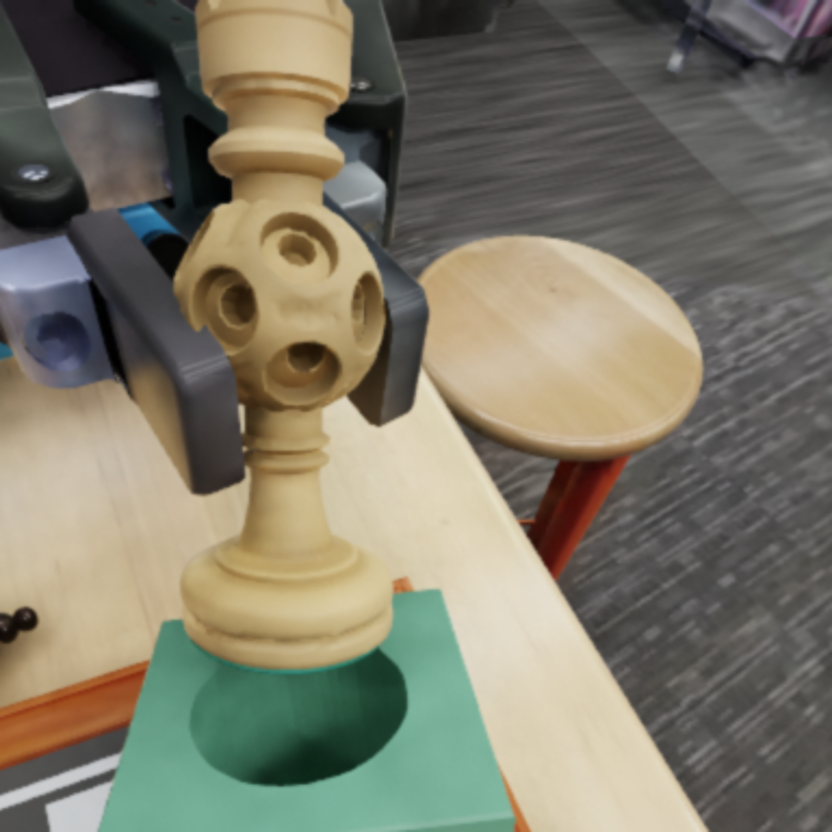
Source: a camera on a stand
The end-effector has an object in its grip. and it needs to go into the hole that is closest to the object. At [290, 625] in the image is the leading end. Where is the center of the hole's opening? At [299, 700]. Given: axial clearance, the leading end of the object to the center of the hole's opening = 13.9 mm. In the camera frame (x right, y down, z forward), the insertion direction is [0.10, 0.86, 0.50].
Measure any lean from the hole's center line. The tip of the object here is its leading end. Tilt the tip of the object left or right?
Right
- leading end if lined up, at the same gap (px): [285, 628]
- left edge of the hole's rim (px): [188, 722]
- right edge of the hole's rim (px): [405, 678]
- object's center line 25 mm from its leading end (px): [287, 458]
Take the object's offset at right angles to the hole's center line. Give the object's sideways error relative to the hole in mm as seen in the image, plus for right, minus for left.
+0.7 mm
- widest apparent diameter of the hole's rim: 221 px
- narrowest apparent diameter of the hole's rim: 147 px
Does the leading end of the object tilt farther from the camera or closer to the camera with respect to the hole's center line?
closer
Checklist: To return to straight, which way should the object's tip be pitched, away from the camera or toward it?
The tip should be pitched 8° away from the camera.
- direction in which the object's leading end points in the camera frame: [-0.02, 0.93, 0.36]
